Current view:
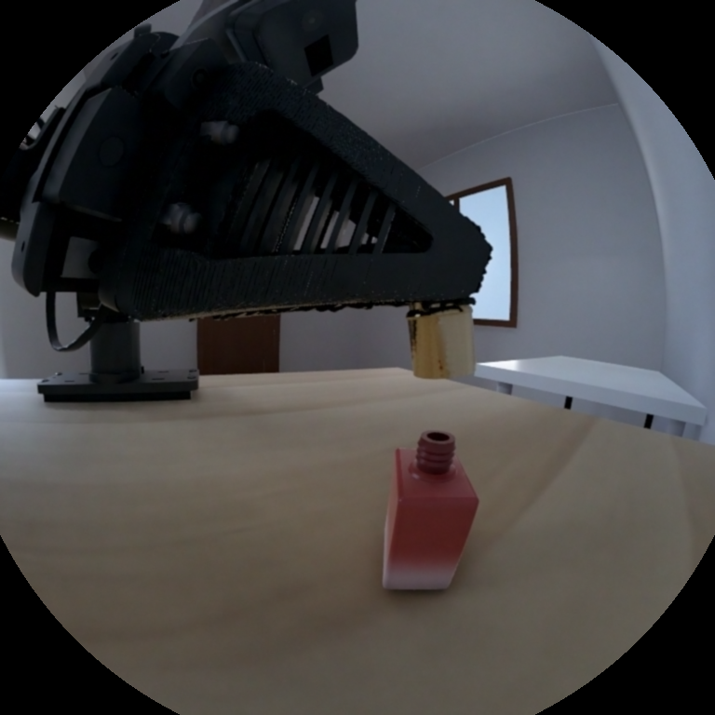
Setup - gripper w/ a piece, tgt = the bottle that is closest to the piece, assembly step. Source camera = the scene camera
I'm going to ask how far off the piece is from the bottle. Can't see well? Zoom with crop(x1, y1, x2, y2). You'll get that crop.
crop(340, 270, 560, 490)
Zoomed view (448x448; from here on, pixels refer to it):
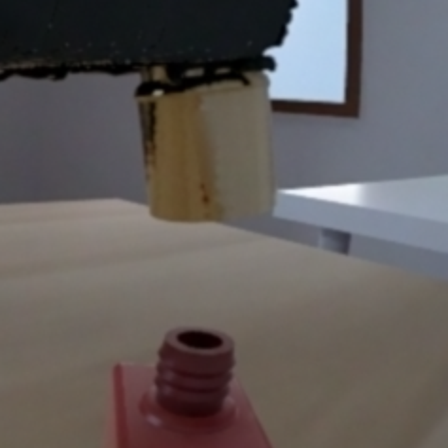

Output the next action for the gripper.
Swing the piece's back end 10° to the right and 4° further from the camera, pivoting on its leading end. Then push it straight on.
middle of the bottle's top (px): [199, 339]
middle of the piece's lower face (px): [213, 206]
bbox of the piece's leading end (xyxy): [149, 192, 277, 223]
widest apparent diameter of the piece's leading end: 129 px
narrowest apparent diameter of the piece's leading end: 29 px
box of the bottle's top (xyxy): [163, 326, 235, 354]
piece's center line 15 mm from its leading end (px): [202, 91]
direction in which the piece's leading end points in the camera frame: [0.14, 0.98, 0.14]
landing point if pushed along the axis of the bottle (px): [197, 339]
